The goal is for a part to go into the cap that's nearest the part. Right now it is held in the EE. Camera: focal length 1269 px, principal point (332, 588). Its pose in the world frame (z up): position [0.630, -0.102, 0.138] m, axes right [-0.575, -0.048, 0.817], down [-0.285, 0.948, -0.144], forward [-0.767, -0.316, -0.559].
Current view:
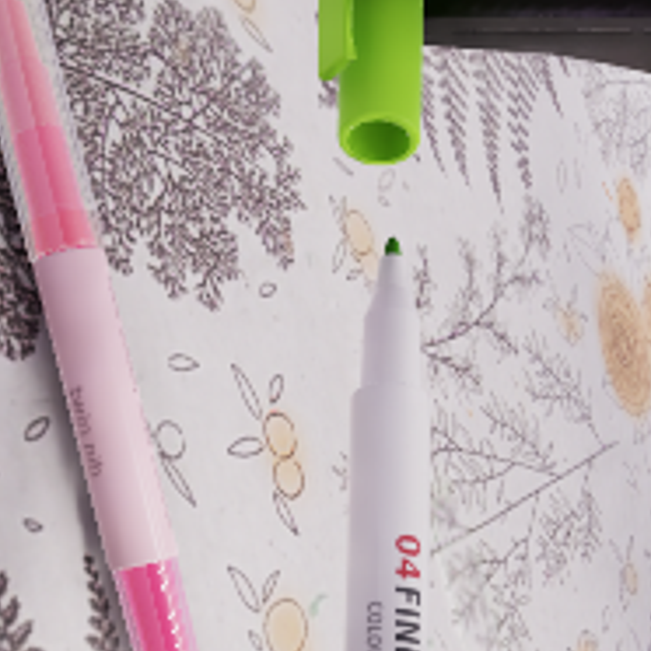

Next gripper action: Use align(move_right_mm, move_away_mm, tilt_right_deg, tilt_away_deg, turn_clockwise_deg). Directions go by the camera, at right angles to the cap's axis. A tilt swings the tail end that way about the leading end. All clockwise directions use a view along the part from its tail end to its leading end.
align(-2.2, -3.7, 0, 0, 0)
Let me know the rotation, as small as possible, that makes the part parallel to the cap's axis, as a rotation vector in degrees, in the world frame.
[0, 0, 0]
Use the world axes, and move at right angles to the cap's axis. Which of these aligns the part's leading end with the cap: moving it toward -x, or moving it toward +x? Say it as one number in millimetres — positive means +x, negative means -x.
4.2
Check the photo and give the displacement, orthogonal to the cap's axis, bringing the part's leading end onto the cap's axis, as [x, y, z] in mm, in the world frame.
[4.2, 0.1, 0.2]
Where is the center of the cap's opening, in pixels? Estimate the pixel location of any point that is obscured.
(378, 140)
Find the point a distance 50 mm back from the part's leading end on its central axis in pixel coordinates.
(386, 597)
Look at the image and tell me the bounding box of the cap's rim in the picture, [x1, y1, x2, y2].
[347, 120, 410, 160]
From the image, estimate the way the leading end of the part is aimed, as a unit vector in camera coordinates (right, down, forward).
[0.03, -0.96, 0.28]
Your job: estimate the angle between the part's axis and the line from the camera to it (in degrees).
58 deg
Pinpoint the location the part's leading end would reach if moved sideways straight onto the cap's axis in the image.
(376, 220)
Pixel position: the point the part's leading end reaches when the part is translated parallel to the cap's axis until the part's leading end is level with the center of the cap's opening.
(394, 157)
